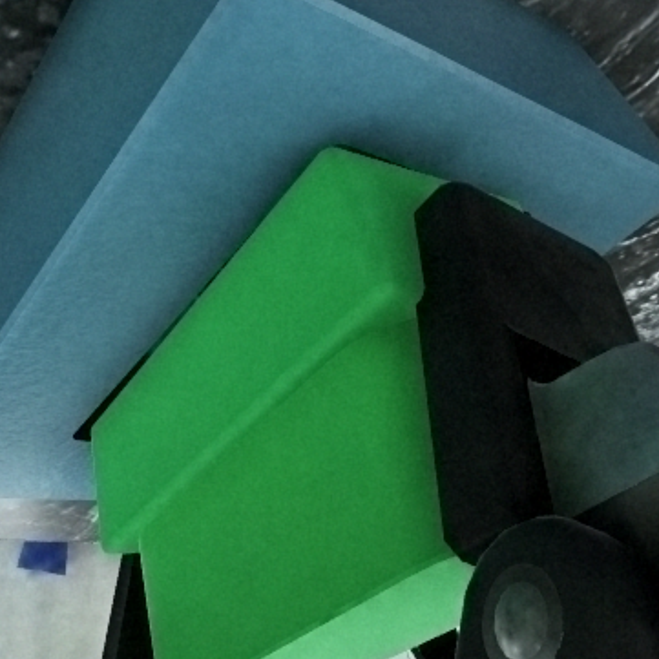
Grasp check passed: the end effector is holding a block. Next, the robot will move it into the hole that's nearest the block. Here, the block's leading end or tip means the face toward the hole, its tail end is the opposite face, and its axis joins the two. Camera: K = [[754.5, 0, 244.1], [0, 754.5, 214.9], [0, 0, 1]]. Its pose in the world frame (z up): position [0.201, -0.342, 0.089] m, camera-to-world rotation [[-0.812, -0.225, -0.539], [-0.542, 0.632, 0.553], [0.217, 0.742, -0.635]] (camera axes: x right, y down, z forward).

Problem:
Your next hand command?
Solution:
Roll the block 3° clockwise, as seen from its tail end. Shift the block 3.8 mm farther from the camera. Then guide it straight in.
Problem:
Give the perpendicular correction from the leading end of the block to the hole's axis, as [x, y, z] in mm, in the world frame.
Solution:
[-2.4, 3.0, 0.0]
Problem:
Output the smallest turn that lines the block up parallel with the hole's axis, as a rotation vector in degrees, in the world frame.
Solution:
[1, 1, 0]
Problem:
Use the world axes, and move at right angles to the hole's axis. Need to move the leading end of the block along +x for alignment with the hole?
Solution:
No
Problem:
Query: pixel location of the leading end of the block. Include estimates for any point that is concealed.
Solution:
(282, 327)
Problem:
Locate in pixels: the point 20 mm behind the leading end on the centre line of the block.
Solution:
(325, 467)
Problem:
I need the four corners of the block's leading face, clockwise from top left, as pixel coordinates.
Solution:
(325, 142), (522, 201), (257, 436), (86, 430)
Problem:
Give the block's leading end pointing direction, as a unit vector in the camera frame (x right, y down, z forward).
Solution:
[-0.22, -0.75, 0.62]
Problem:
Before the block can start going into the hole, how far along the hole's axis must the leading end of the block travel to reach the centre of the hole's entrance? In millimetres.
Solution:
0.7 mm
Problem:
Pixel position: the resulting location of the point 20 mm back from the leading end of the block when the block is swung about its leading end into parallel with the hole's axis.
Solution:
(324, 466)
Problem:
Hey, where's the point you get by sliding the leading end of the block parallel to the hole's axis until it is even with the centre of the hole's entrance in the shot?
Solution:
(281, 323)
